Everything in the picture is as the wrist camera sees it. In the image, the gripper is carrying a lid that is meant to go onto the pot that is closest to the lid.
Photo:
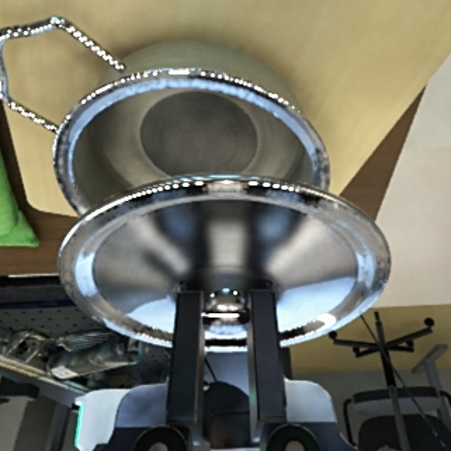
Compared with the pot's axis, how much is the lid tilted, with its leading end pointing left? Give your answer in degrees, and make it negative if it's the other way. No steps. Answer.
1
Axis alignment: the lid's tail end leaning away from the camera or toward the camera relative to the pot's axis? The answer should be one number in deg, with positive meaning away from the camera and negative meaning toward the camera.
-2
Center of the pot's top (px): x=195, y=196
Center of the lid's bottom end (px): x=226, y=286
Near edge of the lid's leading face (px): x=241, y=168
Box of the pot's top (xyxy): [52, 69, 331, 264]
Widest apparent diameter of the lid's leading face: 330 px
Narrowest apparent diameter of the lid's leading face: 176 px
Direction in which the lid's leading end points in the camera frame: [-0.02, -0.81, 0.59]
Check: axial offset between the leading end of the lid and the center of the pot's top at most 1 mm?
No
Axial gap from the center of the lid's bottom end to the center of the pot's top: 38 mm
